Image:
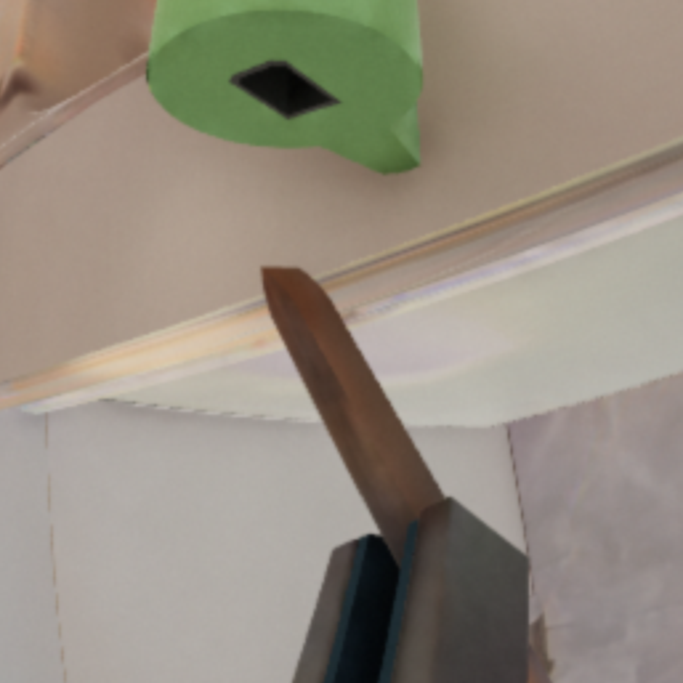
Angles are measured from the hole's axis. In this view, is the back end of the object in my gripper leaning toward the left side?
No

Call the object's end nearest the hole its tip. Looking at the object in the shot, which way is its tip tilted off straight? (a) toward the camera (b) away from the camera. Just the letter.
b
